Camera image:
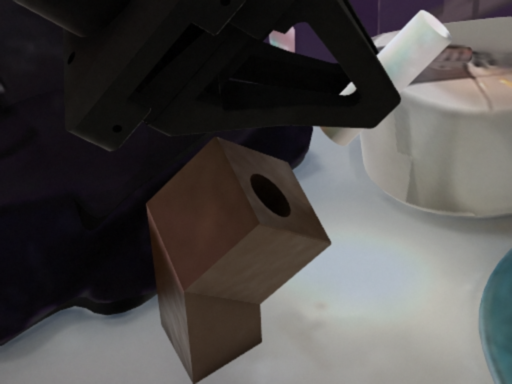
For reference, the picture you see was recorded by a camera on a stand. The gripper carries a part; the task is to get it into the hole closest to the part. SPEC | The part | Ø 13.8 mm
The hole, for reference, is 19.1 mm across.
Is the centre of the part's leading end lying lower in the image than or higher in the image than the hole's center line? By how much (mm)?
higher, 2.1 mm
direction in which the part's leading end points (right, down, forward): [-0.61, 0.63, 0.47]
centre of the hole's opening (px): x=270, y=195
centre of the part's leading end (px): x=332, y=131
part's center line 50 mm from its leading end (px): x=436, y=25
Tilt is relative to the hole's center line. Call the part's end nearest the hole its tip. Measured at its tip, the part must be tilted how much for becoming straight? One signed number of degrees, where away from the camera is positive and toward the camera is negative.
-4°
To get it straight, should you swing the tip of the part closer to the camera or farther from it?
closer
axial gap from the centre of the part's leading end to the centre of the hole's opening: 31.3 mm
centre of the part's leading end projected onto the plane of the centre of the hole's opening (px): x=269, y=188
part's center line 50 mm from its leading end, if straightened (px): x=443, y=29
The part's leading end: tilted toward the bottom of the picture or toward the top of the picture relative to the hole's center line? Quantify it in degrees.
down, 3°
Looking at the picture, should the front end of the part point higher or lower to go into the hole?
higher
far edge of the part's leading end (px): x=338, y=126
